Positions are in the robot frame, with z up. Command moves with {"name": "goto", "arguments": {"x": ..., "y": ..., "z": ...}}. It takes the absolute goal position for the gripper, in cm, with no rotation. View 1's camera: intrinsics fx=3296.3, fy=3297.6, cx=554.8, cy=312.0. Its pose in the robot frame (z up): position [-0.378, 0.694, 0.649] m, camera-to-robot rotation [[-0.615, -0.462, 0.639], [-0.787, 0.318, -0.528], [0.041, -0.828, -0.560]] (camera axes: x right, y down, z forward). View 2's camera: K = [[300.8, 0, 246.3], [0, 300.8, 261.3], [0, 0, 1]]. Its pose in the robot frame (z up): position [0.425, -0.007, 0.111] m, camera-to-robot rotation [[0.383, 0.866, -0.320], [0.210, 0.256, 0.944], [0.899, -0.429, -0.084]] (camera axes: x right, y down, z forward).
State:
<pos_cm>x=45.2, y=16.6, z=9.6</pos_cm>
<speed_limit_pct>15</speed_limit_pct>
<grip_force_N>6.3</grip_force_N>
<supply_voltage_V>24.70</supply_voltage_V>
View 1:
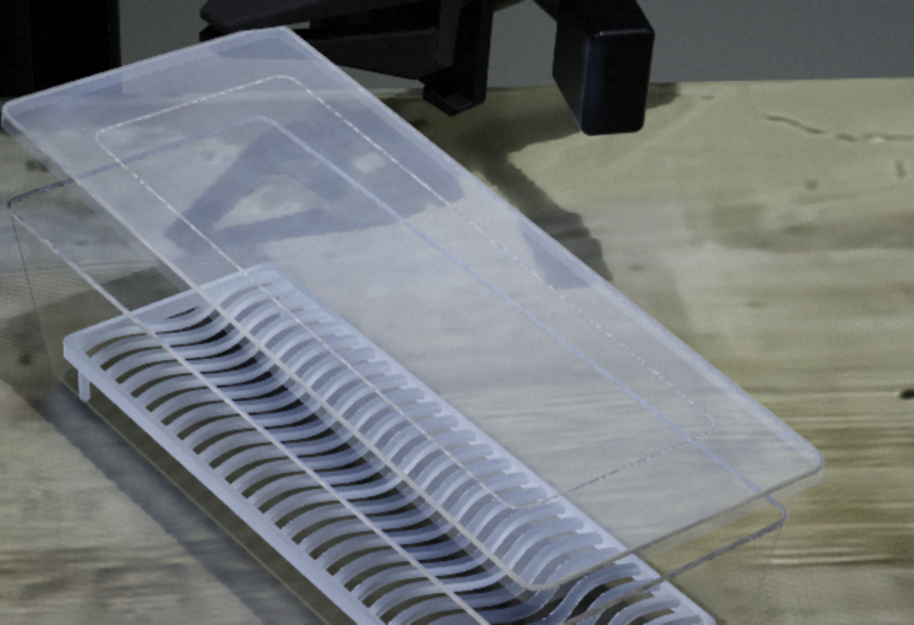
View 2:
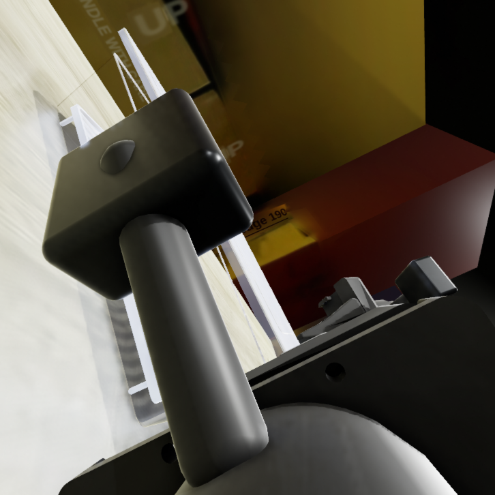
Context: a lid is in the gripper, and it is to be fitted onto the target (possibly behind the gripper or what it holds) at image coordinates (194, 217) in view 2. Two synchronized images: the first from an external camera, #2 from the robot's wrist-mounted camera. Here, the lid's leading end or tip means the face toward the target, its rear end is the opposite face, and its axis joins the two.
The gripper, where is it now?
x=45.2, y=16.6, z=9.6

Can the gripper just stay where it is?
{"name": "goto", "arguments": {"x": 45.2, "y": 16.6, "z": 9.6}}
